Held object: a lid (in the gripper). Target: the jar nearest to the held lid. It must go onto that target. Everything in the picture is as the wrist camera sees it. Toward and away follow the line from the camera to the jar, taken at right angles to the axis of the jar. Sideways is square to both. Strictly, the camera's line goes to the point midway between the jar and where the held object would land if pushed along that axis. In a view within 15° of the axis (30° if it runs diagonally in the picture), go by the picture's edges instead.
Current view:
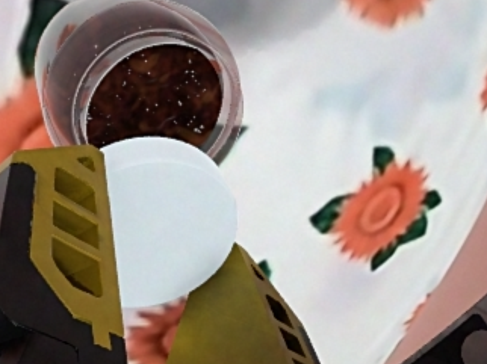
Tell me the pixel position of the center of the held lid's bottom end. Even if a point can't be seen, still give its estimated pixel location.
(140, 219)
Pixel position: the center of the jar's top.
(165, 122)
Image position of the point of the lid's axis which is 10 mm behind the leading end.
(147, 239)
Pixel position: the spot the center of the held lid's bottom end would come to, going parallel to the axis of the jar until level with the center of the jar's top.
(136, 210)
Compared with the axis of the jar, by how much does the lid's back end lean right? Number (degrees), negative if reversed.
-6
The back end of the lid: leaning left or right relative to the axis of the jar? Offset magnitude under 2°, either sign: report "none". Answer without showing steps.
Left
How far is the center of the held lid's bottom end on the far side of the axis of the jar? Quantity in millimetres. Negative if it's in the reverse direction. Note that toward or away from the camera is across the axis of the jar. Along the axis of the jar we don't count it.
+20.4
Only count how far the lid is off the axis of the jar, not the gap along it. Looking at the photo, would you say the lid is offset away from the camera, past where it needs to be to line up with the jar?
Yes
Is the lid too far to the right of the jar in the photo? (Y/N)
N
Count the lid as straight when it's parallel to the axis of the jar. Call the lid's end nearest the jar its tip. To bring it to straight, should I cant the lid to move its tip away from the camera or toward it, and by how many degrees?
Tip away from the camera, 2°
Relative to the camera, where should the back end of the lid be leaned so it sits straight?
Toward the camera
